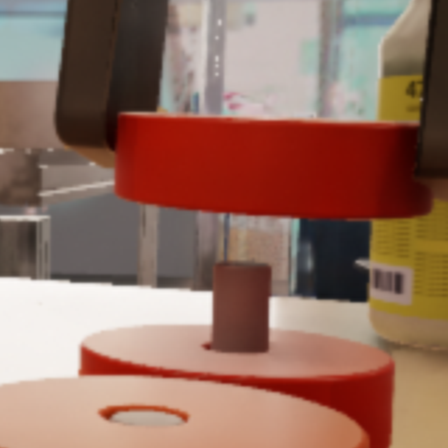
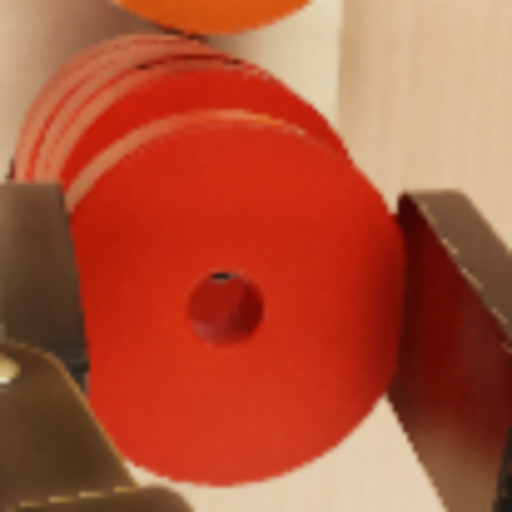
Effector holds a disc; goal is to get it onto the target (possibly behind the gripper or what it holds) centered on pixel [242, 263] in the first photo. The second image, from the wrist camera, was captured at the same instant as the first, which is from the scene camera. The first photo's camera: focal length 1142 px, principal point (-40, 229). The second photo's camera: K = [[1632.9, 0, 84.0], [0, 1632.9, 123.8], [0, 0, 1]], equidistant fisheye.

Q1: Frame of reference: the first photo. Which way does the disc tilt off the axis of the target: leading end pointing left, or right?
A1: left
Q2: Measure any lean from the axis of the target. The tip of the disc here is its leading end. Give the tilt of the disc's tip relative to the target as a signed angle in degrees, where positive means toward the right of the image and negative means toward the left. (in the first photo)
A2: -2°
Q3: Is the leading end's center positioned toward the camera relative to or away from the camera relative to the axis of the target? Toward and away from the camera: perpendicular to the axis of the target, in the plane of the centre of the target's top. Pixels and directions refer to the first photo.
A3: away
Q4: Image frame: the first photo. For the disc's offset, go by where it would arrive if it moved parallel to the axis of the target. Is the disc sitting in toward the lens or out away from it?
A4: out
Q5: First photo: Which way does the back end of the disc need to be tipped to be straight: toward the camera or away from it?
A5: The back end needs to be tipped away from the camera.
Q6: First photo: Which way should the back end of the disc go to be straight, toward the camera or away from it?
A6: Away from the camera, by 2°.
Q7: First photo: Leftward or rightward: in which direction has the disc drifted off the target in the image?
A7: Rightward
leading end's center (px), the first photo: (267, 203)
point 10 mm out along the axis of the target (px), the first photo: (245, 180)
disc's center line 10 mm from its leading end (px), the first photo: (272, 120)
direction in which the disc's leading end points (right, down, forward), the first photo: [-0.04, 0.99, 0.12]
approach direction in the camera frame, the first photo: [-0.02, 1.00, 0.07]
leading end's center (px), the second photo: (214, 287)
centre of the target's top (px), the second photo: (221, 251)
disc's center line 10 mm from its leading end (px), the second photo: (232, 308)
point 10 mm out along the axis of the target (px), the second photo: (242, 273)
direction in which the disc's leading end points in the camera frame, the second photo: [-0.10, -0.11, 0.99]
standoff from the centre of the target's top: 7.2 mm
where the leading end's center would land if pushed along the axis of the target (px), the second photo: (200, 270)
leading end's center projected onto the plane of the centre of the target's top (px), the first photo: (265, 262)
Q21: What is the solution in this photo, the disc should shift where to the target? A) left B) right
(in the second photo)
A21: B
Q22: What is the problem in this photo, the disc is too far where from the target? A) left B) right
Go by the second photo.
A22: A
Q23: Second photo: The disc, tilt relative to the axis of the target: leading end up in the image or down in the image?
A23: down
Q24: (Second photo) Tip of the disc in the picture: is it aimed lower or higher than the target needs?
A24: lower
